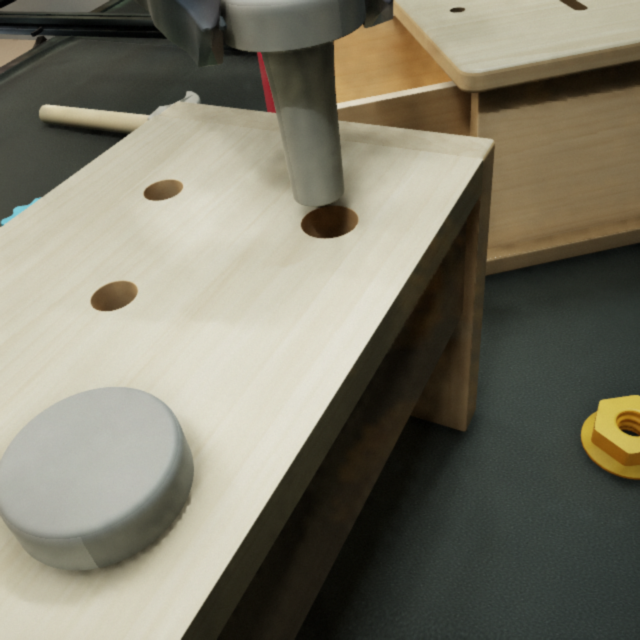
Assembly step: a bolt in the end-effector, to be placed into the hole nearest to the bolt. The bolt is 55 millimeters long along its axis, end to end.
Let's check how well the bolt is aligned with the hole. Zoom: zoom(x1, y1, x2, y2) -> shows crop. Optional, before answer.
zoom(130, 0, 430, 300)
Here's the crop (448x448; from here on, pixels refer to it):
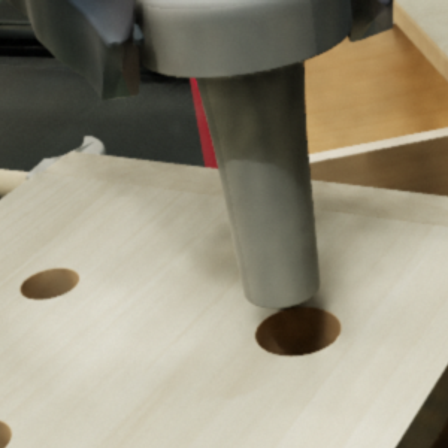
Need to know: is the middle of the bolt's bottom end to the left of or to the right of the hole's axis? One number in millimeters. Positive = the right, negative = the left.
-1.9
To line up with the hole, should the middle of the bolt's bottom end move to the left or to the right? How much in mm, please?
1.9 mm right
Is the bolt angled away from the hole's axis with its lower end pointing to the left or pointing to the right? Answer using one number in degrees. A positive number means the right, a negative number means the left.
1
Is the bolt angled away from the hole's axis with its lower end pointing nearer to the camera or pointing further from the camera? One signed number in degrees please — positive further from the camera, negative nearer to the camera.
-1
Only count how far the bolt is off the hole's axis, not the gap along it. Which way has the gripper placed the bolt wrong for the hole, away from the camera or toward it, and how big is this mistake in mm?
Away from the camera, 5.9 mm.
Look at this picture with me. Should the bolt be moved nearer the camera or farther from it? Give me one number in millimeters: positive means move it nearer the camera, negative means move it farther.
+5.9 mm
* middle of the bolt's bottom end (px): [282, 289]
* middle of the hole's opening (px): [298, 330]
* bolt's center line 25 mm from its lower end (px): [263, 160]
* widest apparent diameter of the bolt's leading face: 78 px
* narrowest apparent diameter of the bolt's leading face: 39 px
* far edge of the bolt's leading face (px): [279, 270]
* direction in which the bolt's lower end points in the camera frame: [0.13, 0.75, 0.64]
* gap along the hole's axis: 5.8 mm
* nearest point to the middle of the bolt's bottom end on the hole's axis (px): [294, 304]
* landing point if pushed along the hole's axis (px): [285, 315]
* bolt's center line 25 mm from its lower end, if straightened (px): [265, 161]
